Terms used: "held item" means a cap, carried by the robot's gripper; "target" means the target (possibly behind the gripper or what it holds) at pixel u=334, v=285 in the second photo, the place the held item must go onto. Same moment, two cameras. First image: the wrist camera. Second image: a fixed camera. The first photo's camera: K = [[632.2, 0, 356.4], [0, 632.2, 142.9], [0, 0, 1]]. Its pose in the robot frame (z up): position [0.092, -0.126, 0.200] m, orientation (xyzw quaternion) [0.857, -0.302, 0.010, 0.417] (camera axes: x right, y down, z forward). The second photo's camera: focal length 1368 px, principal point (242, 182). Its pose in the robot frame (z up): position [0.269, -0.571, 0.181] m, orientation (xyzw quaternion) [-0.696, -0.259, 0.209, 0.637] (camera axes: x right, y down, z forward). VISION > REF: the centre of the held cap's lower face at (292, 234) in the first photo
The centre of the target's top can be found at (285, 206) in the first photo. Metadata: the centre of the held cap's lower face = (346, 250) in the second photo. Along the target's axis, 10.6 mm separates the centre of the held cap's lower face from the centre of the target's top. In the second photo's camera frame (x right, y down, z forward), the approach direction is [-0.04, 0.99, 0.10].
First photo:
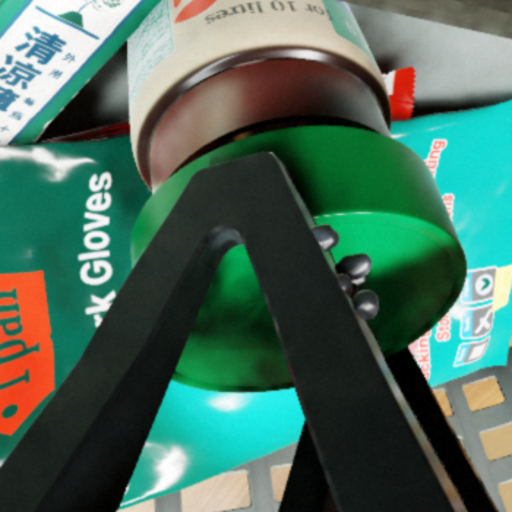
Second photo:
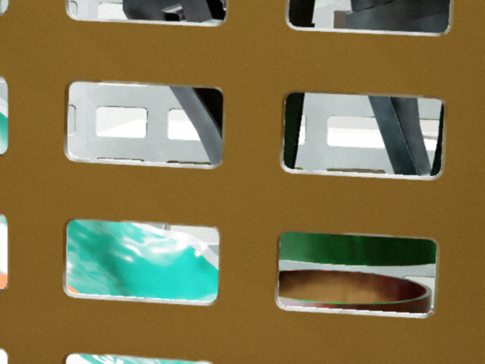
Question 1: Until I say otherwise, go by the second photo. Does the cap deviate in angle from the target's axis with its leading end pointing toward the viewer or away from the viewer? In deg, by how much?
toward, 1.3 degrees
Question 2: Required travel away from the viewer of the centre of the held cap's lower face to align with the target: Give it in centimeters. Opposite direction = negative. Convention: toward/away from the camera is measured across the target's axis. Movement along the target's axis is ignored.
-0.16
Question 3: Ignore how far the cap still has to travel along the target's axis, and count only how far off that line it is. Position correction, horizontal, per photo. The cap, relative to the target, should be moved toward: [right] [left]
Left
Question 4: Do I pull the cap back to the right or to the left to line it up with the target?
left
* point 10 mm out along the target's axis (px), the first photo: (294, 241)
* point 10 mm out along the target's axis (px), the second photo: (335, 252)
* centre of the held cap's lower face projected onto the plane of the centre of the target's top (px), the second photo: (344, 285)
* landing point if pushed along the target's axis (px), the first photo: (283, 198)
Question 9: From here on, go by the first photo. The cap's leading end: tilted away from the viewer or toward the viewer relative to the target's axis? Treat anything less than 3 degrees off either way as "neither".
neither
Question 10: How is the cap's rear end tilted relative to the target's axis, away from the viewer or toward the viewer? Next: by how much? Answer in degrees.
toward, 0.3 degrees
